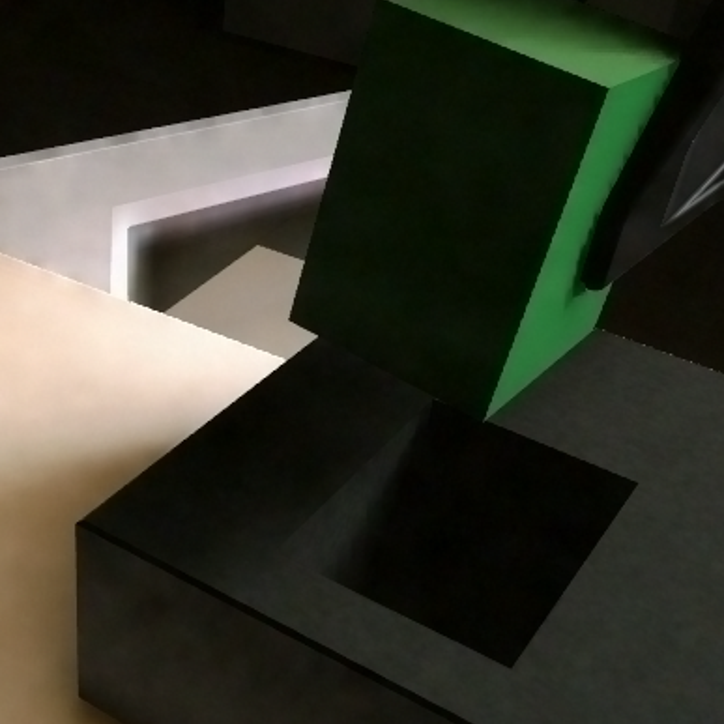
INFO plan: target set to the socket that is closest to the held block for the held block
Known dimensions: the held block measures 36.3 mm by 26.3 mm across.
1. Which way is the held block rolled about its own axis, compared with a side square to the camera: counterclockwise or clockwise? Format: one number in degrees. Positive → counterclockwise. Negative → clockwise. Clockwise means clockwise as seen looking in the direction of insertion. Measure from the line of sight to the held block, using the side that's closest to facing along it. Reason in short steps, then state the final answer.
Across its leading end, its midline runs from (362, 281) to (543, 372)
Square to the camera, that would run from (351, 292) to (550, 359)
So it's rolled about 18° clockwise
Answer: -18
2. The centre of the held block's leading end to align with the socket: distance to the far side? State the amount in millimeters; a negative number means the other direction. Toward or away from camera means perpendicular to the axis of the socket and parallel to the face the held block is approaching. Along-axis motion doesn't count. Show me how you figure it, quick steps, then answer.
Leading end at (450, 325), socket at (466, 515)
Gap along the axis ≈ 17.0 mm
Pushed straight in, it lands at (431, 434)
Its miss has a component of 72.4 px to the far side
Scale that way ≈ 4.7 px/mm
Offset = 72.4 / 4.7 = 15.4 mm
Answer: -15.4
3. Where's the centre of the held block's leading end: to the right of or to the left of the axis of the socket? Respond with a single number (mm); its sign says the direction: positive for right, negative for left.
-6.2
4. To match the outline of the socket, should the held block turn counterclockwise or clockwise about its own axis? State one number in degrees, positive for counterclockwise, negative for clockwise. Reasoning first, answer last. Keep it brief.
Across its leading end, its midline runs from (362, 281) to (543, 372)
Matched to the socket, that would run from (361, 282) to (543, 371)
So it's rolled about 1° clockwise
Answer: +1
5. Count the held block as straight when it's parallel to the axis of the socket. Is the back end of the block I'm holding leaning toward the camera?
No.
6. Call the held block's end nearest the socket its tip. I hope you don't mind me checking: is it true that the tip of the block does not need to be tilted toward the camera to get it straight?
Yes
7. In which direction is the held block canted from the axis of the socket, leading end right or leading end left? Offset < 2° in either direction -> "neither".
Left
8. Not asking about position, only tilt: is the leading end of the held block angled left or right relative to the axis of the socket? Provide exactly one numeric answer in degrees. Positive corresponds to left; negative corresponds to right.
+8
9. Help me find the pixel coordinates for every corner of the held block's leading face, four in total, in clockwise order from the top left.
(288, 320), (424, 249), (593, 330), (482, 423)
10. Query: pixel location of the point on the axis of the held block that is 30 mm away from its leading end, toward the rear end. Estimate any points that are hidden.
(528, 100)
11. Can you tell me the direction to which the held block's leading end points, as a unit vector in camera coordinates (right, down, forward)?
[-0.24, 0.85, 0.47]
